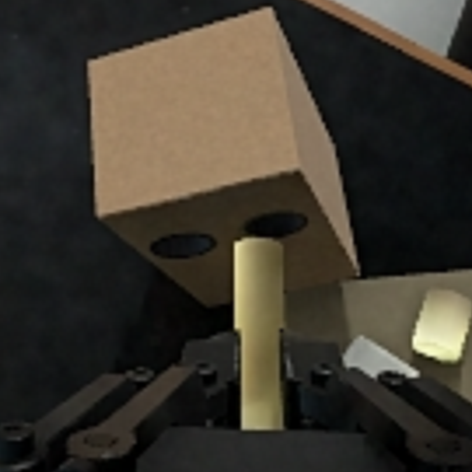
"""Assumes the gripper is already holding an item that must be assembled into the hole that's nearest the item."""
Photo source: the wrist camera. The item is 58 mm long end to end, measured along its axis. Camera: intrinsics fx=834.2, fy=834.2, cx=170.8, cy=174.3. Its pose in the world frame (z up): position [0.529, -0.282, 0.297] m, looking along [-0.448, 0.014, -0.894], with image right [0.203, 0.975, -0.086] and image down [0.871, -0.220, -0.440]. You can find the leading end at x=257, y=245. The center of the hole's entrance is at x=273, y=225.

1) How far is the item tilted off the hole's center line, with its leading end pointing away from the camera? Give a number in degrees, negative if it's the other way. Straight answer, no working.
-1.7

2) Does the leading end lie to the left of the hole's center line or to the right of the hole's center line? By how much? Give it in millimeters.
left, 5 mm

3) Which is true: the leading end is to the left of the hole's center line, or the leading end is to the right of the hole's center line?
left

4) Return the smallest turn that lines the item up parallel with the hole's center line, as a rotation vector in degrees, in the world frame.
[0, -2, 7]

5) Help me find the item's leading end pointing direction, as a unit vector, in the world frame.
[-0.97, 0.23, 0.04]

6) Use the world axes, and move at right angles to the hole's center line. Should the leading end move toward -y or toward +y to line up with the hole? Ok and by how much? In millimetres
+y, 5 mm

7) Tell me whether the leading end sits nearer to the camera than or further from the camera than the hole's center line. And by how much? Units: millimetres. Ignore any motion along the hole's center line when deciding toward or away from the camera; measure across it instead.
Unclear from this view: somewhere between 1 mm nearer and 11 mm further. A closer look or another angle would help.

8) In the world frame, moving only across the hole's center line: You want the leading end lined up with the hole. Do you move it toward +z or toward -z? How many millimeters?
Can't tell exactly from this view: probably between 3 mm -z and 9 mm +z. A closer look or another angle would help.

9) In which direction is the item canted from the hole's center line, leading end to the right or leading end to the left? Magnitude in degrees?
right, 6.9°

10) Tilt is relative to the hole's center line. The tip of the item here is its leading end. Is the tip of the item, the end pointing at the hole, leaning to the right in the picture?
Yes

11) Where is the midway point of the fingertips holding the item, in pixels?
x=259, y=337

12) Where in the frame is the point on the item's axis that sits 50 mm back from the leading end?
x=261, y=423

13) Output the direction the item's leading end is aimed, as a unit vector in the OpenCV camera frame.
[0.03, -0.91, 0.40]

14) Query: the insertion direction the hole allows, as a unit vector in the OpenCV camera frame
[-0.09, -0.89, 0.45]

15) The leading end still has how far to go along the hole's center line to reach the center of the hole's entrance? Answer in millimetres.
5 mm

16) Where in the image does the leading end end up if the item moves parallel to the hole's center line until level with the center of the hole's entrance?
x=255, y=231

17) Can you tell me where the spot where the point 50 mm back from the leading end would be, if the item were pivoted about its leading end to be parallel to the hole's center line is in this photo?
x=283, y=421
